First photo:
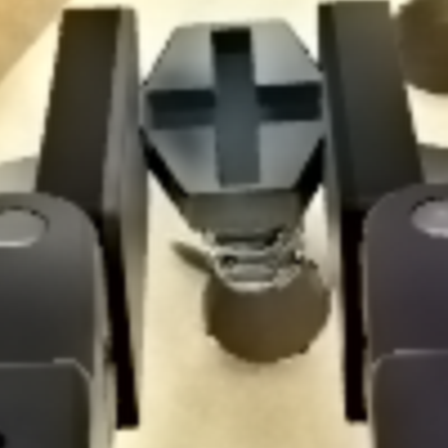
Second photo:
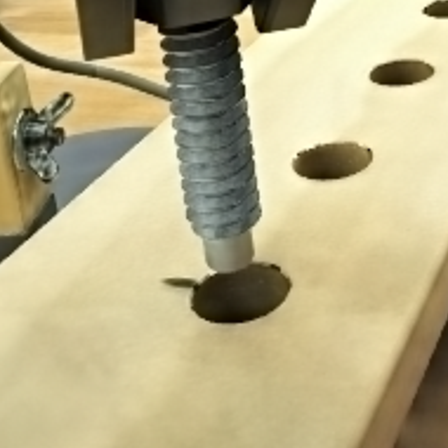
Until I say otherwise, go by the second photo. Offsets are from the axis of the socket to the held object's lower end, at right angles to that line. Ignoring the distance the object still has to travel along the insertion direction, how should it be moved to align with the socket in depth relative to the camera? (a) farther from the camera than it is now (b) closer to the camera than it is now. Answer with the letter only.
b
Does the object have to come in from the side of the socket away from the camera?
Yes
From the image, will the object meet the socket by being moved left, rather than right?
No
